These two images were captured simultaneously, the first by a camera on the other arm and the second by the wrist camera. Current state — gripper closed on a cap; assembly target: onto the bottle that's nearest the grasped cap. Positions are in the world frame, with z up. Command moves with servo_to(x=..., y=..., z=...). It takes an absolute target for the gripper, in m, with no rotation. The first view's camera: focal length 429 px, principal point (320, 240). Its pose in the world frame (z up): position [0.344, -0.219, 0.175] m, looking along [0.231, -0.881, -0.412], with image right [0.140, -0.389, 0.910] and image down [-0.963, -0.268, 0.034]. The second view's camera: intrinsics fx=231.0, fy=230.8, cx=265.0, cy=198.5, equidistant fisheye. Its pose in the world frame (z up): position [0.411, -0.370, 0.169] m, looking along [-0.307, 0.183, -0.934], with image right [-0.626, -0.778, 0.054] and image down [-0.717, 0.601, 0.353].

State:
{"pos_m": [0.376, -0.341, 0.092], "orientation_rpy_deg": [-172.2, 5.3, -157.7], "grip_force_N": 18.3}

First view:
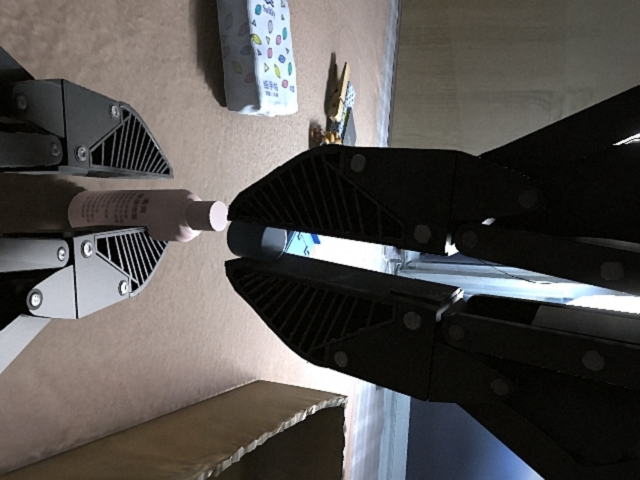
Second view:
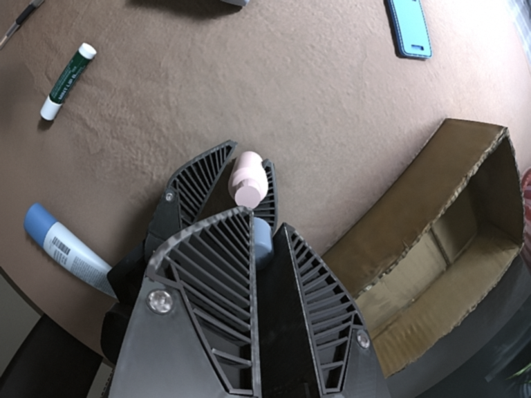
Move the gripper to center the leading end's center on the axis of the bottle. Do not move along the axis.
servo_to(x=0.384, y=-0.345, z=0.092)
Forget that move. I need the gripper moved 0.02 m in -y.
servo_to(x=0.376, y=-0.361, z=0.092)
